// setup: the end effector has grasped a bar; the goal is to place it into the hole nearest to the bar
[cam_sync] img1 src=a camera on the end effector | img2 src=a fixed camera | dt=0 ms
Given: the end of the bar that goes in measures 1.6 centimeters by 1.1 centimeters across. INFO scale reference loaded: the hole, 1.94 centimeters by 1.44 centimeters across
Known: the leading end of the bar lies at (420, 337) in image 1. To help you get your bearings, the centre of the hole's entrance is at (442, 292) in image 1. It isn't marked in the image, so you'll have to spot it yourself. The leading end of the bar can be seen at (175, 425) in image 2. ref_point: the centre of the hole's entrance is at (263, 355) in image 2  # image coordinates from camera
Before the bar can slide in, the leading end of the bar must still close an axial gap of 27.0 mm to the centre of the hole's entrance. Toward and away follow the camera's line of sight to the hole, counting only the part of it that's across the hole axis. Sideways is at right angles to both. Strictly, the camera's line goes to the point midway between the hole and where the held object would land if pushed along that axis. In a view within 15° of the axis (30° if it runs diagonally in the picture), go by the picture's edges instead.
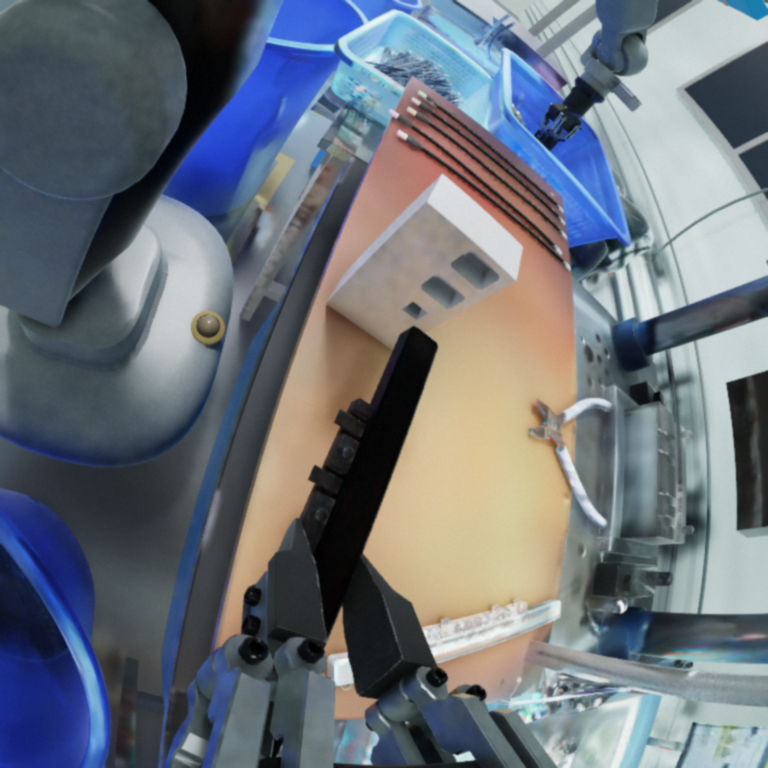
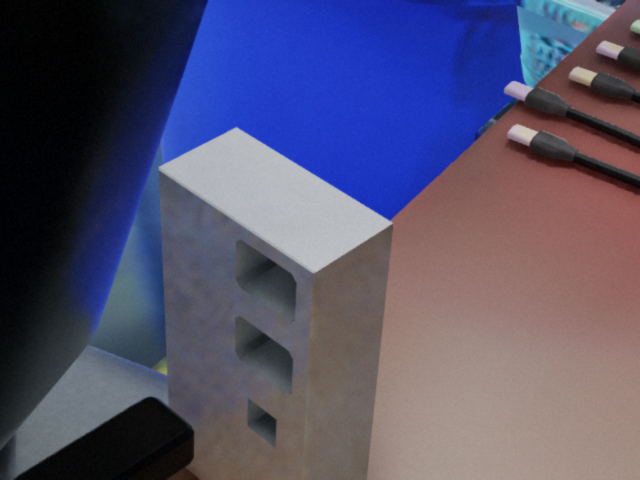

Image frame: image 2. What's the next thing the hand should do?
Move the bar 2.1 mm toward the top of the picture and 3.5 mm nearer to the camera. Then guide it straight in.
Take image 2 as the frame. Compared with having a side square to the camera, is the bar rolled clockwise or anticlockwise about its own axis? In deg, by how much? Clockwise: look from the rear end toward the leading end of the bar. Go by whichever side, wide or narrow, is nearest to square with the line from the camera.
anticlockwise, 34.9°
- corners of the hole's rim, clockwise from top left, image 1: (418, 286), (436, 273), (466, 298), (447, 310)
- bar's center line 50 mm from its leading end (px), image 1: (381, 435)
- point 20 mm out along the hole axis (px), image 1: (430, 322)
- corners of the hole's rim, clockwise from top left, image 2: (235, 312), (293, 354), (291, 398), (235, 356)
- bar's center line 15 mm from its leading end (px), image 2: (122, 458)
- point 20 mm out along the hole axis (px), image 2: (199, 397)
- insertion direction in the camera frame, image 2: [0.70, -0.43, 0.58]
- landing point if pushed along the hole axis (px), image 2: (262, 366)
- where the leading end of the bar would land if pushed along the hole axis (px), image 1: (436, 295)
